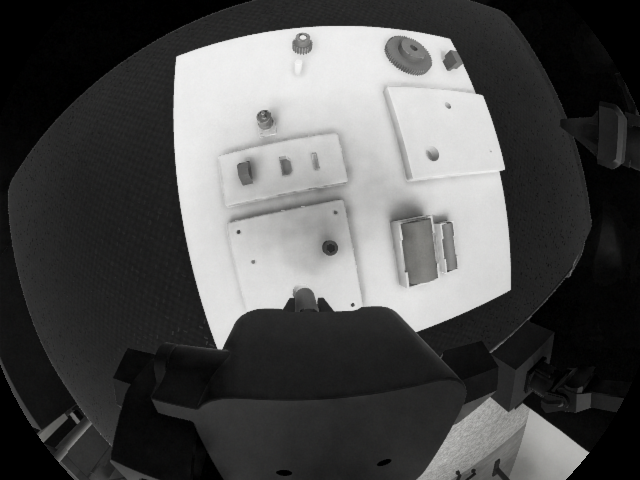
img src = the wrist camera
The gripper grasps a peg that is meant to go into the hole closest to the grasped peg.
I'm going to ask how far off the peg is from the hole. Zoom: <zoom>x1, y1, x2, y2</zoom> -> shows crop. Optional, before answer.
<zoom>260, 240, 360, 340</zoom>
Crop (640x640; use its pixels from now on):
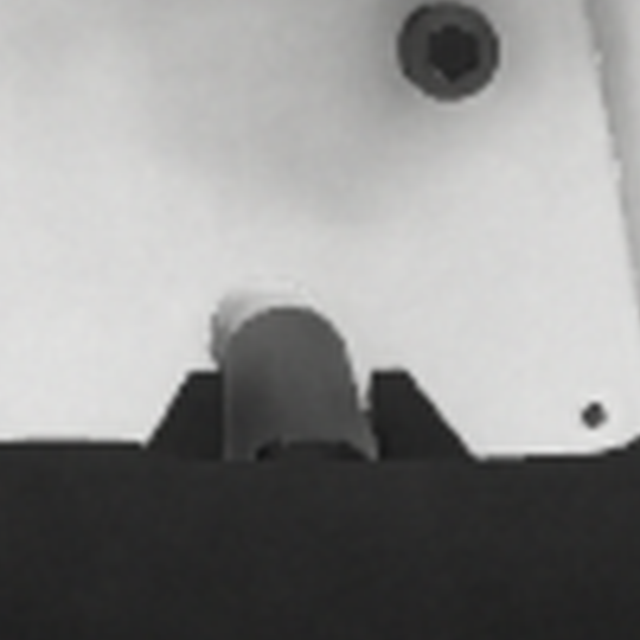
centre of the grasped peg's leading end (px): (286, 364)
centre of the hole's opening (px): (267, 337)
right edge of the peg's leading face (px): (348, 357)
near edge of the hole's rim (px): (260, 280)
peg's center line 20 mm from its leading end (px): (294, 415)
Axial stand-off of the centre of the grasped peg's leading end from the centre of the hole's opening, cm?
Can't tell exactly at this size: about 1.40 to 3.70 cm. A closer look would help.
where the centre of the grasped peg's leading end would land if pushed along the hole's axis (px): (279, 315)
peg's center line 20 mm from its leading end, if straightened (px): (294, 414)
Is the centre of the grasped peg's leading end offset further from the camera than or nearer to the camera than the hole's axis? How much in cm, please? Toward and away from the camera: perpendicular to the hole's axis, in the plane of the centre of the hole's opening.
nearer, 0.31 cm
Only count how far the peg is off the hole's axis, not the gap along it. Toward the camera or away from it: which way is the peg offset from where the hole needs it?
Toward
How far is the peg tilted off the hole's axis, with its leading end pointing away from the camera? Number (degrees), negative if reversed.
0
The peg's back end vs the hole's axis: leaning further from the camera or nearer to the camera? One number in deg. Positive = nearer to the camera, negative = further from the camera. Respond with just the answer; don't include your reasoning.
0
